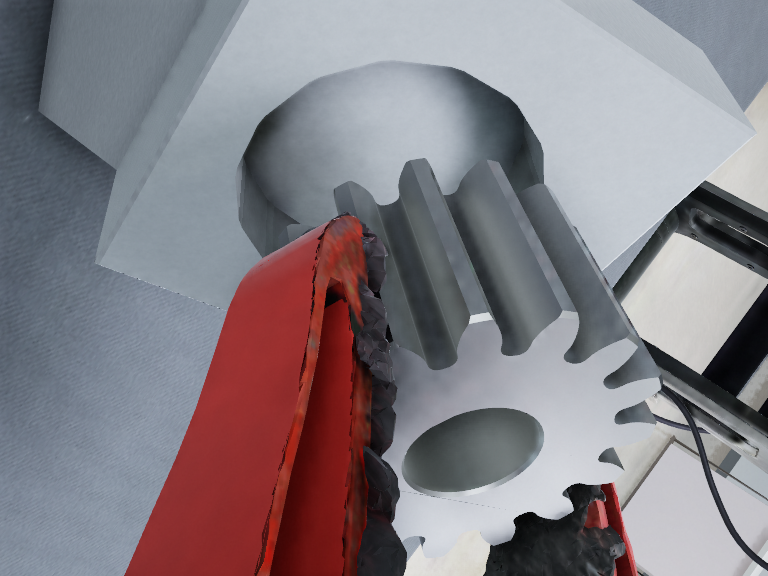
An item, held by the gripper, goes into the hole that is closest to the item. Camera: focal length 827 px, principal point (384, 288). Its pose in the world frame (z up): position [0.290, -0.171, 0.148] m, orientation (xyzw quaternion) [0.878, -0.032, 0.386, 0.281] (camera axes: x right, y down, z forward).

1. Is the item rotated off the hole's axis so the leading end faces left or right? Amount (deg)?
7.5° left
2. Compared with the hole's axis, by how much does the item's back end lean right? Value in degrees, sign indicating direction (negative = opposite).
7.5
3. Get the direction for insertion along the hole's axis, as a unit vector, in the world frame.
[0.60, 0.23, -0.77]
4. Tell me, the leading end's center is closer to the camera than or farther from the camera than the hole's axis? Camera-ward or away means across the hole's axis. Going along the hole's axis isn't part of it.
Closer
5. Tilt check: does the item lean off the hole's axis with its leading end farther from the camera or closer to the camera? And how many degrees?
1.1° farther
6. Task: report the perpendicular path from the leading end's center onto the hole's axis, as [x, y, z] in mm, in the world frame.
[-1.1, -1.3, -1.3]
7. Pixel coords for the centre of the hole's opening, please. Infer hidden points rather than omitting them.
(391, 198)
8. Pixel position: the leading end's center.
(419, 293)
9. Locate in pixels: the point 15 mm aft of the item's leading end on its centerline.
(449, 382)
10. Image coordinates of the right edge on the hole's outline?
(546, 177)
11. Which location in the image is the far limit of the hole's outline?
(406, 303)
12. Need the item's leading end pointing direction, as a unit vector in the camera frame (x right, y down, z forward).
[-0.20, -0.68, 0.71]
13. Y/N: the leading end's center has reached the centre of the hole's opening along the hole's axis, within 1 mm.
No
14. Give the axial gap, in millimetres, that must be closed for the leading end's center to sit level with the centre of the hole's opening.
20 mm
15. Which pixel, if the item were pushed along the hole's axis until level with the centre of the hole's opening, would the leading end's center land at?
(404, 192)
